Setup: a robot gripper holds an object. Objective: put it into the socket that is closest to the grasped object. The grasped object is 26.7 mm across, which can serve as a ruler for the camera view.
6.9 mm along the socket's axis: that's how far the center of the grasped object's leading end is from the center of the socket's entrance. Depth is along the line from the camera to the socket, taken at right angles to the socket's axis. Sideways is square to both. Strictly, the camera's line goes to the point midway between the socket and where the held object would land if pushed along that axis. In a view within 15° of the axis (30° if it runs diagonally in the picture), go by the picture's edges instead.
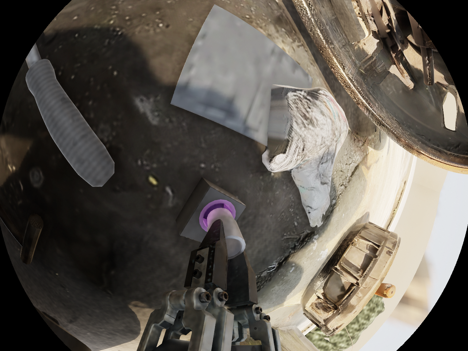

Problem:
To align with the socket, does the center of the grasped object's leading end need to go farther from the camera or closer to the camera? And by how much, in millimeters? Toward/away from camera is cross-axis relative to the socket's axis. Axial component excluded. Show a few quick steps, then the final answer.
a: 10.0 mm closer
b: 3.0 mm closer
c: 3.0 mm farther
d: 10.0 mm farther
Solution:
Leading end at (219, 218), socket at (218, 217)
Gap along the axis ≈ 6.9 mm
Pushed straight in, it lands at (217, 214)
Its miss has a component of 2.4 px closer to the camera
Scale that way ≈ 0.81 px/mm
Offset = 2.4 / 0.81 = 3.0 mm
Final answer: c
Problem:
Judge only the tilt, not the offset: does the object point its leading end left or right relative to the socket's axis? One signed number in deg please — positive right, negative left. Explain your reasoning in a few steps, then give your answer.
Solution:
Leading end at (219, 218)
30 mm back along its center line: (225, 239)
If it were straight, that would be at (233, 236)
The difference has a component of 7.8 px left
At about 1.24 px/mm, that's 7.8 / 1.24 = 6.3 mm
Its tail end leans asin(6.3 / 30) = 12° that way, so its leading end points right
Final answer: 12
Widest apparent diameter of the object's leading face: 25 px
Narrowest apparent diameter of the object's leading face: 20 px
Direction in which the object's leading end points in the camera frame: [-0.24, -0.36, 0.90]
